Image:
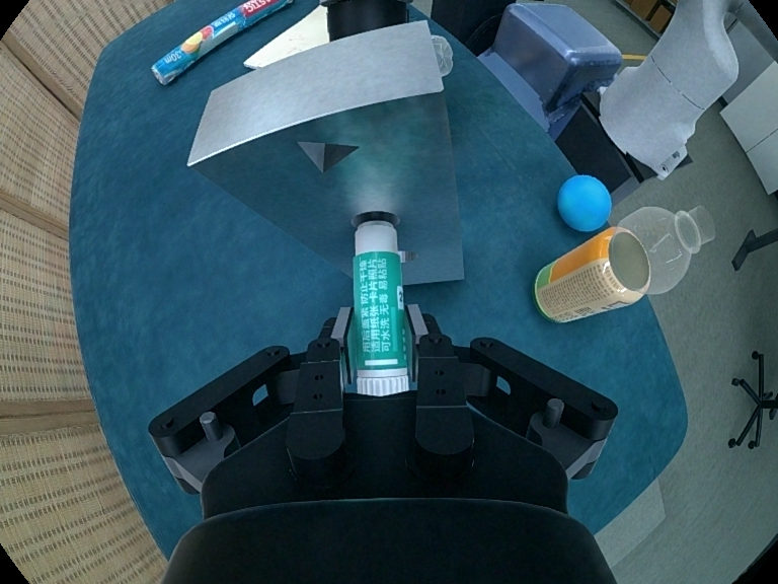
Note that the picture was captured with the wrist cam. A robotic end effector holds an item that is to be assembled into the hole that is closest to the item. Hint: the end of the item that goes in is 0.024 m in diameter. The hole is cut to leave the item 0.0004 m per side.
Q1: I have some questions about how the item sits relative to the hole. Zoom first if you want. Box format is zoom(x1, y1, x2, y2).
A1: zoom(230, 170, 480, 420)
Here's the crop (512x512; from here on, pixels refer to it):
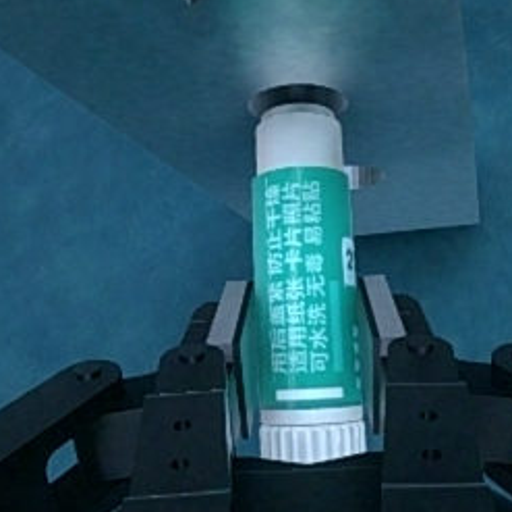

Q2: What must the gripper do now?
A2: Move the item 4.0 mm to the near side. Then slide it straight in.
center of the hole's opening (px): [297, 105]
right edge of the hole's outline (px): [347, 104]
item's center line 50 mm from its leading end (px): [306, 315]
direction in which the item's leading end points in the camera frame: [-0.05, -0.98, 0.19]
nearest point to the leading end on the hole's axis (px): [297, 111]
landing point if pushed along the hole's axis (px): [297, 112]
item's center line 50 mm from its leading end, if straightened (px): [305, 315]
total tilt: 1.1°
